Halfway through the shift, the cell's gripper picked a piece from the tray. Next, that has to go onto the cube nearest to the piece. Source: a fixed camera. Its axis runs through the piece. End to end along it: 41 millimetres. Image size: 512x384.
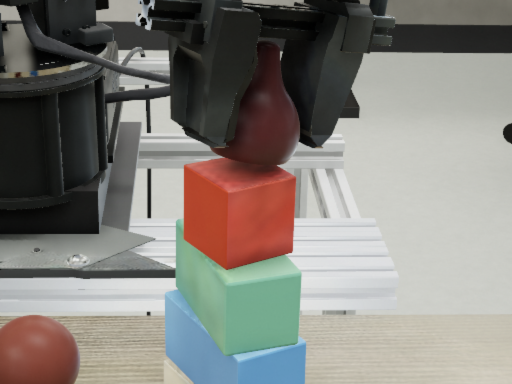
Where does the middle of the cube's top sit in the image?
(240, 170)

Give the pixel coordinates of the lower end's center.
(249, 154)

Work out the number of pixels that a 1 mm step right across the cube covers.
2.8

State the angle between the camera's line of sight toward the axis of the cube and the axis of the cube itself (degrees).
69 deg

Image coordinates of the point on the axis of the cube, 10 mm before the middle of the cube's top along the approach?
(240, 143)

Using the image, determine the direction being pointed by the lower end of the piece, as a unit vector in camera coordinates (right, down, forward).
[-0.16, 0.95, 0.25]

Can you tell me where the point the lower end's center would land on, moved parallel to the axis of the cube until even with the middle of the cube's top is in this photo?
(248, 168)

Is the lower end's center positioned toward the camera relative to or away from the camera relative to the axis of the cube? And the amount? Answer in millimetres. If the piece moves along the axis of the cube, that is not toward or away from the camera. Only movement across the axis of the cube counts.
away, 2 mm

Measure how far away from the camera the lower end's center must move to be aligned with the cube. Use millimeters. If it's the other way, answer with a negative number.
-2

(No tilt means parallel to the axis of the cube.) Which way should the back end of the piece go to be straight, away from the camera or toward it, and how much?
Toward the camera, 7 degrees.

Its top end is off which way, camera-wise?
Away from the camera.

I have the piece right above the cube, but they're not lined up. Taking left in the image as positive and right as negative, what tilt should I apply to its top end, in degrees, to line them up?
8°

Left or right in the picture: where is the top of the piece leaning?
Right
